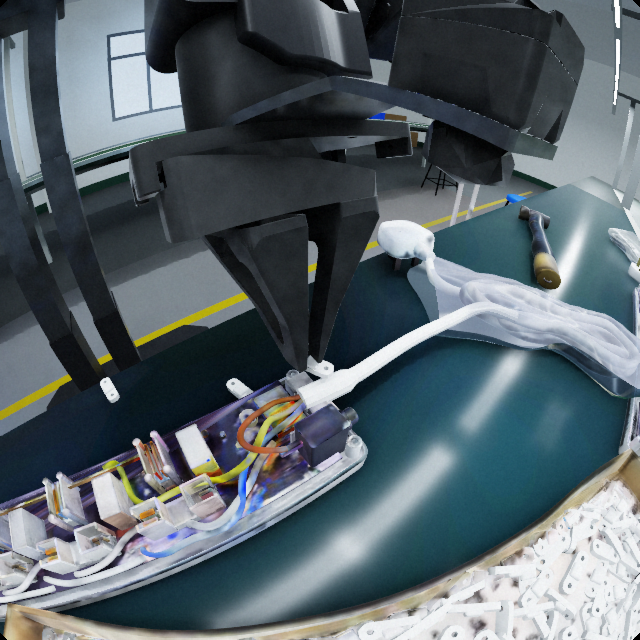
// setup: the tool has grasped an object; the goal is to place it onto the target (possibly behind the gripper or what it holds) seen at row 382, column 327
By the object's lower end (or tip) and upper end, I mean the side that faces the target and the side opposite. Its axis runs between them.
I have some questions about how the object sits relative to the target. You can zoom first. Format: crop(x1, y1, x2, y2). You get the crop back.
crop(240, 290, 380, 430)
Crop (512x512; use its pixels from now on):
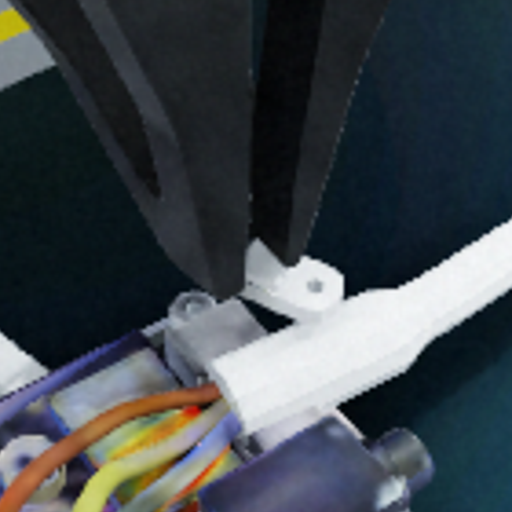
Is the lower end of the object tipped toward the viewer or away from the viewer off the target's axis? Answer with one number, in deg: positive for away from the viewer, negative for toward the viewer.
1.5
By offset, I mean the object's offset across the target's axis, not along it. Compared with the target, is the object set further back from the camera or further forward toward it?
Further back
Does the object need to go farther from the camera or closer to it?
Closer to the camera, by 7.8 mm.
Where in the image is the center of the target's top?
(318, 336)
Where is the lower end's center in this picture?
(266, 280)
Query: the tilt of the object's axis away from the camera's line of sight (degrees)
40.0°
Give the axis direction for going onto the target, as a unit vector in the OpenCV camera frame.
[-0.03, 0.77, 0.64]
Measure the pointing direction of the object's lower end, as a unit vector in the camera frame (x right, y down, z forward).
[-0.04, 0.75, 0.66]
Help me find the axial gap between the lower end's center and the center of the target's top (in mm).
1.6 mm
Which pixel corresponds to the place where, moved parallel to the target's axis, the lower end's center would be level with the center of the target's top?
(266, 288)
